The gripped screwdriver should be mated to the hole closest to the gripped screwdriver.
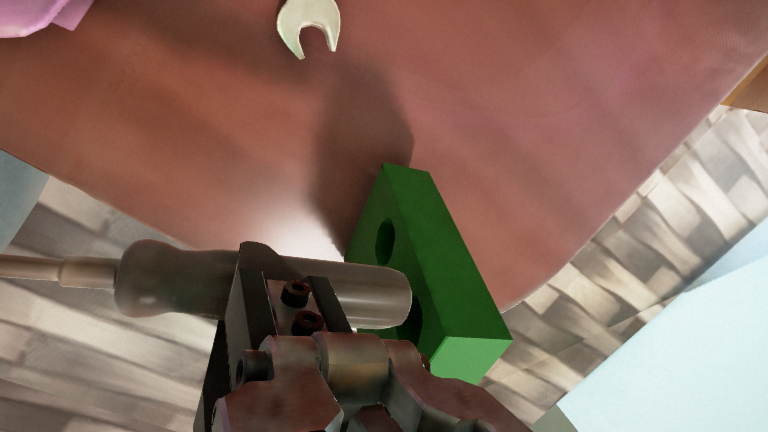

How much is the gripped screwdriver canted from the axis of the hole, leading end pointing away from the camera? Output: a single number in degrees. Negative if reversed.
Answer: 6

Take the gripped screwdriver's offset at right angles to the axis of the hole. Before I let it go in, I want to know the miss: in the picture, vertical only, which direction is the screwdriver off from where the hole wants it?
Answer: Up

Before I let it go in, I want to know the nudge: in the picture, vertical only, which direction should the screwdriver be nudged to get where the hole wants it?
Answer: Down

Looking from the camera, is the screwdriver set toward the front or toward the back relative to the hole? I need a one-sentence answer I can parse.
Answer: It is set toward the front.
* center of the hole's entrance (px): (408,321)
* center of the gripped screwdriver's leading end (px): (403,299)
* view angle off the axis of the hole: 64°
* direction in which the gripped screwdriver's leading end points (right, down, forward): [0.87, 0.16, 0.46]
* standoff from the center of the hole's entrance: 7.9 mm
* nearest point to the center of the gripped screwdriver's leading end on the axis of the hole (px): (388,320)
